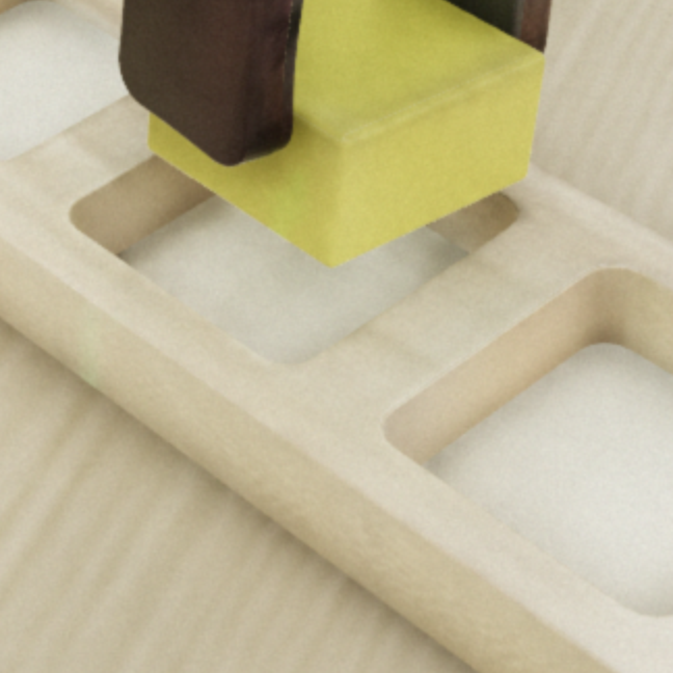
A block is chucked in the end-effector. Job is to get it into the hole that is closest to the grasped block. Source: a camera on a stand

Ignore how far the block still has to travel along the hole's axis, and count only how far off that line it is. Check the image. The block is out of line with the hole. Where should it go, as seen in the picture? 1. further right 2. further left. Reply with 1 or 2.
2
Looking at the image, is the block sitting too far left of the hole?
No
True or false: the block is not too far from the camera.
True
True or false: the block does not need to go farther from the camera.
False
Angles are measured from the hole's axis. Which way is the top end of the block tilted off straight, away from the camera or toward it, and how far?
Away from the camera, 6 degrees
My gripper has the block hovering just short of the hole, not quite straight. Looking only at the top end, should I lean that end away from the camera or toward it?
Toward the camera.
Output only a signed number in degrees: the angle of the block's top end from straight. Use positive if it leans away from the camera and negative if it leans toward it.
6
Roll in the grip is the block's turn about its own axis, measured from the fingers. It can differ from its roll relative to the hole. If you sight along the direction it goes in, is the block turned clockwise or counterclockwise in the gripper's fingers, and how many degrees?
Counterclockwise, 3 degrees
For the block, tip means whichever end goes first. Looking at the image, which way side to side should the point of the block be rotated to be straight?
Right
